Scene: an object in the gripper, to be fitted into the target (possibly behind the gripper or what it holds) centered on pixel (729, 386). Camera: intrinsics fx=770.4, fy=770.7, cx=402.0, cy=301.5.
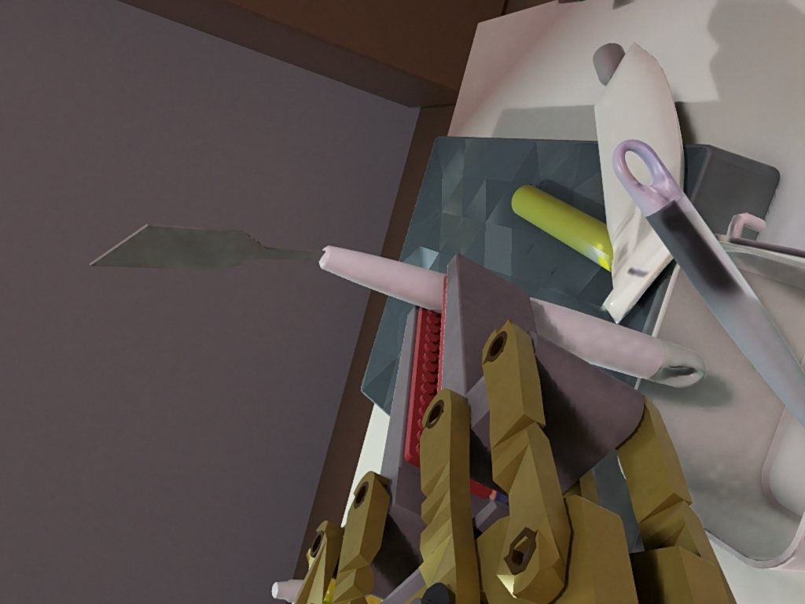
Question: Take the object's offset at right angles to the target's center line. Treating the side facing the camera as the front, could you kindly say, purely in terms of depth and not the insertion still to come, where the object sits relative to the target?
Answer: Behind it
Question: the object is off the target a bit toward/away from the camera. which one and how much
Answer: away, 13 mm
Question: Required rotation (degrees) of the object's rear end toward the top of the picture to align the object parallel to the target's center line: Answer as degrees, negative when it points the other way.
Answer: -2.6
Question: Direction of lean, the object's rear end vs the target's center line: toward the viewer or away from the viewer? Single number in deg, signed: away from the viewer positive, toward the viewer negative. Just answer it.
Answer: -1.3
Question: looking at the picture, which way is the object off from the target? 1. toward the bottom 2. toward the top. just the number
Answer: 2
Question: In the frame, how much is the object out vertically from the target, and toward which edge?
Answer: 2 mm, toward the top edge
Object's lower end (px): (699, 373)
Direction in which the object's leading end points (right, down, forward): [0.85, 0.25, 0.46]
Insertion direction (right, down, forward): [0.87, 0.21, 0.44]
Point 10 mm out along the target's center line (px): (707, 381)
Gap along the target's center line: 0.000 m
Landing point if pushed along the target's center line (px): (700, 373)
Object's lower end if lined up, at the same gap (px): (729, 386)
